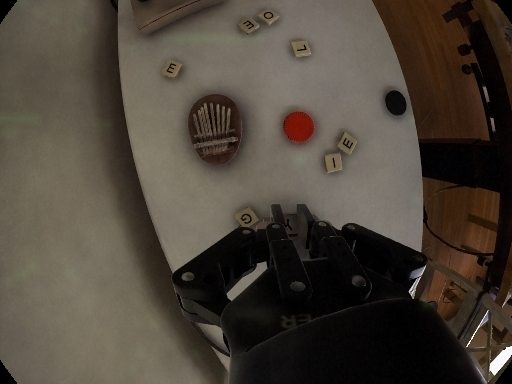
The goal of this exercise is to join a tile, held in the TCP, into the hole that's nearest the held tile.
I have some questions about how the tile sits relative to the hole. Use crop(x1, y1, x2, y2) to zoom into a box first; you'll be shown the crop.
crop(240, 180, 340, 280)
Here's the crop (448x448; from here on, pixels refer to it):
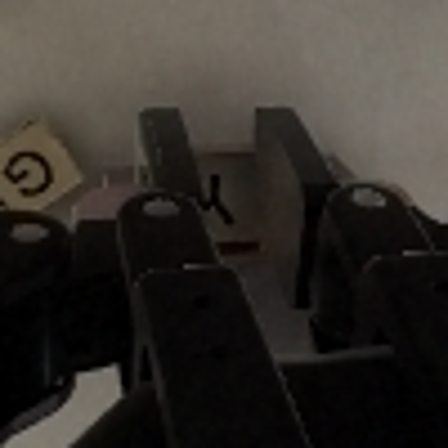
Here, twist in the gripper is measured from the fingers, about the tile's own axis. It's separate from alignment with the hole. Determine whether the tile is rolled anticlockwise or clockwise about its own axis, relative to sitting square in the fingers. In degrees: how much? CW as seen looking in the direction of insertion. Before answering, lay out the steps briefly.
Across its leading end, its midline runs from [158, 243] to [254, 235]
Square in the fingers, that would run from [157, 241] to [255, 237]
So it's rolled about 6° anticlockwise
Answer: Anticlockwise, 6°
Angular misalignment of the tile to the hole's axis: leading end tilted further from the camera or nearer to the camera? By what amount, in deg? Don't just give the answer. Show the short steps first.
If it were straight, the tile would be seen about 68° from end-on
It's seen about 61° from end-on
Its back end leans 68 - 61 = 7° nearer to the camera, so its leading end points further from the camera
Answer: Further, 7°
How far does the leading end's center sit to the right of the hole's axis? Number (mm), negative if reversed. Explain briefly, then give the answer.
Leading end at [206, 239], hole at [210, 249]
Gap along the axis ≈ 1.6 mm
Pushed straight in, it lands at [206, 247]
Its miss has a component of 3.4 px to the left
Scale that way ≈ 5.2 px/mm
Offset = 3.4 / 5.2 = 0.7 mm
Answer: -0.7
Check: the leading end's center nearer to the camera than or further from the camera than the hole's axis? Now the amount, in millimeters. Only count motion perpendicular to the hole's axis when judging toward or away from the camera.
Unclear from this view: somewhere between 1.0 mm nearer and 9.0 mm further. I'd look again from closer, or from another side.
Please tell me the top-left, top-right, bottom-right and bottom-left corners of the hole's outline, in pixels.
[155, 247], [259, 240], [265, 251], [158, 259]
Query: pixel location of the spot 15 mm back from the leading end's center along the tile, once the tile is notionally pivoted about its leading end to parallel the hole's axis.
[206, 165]
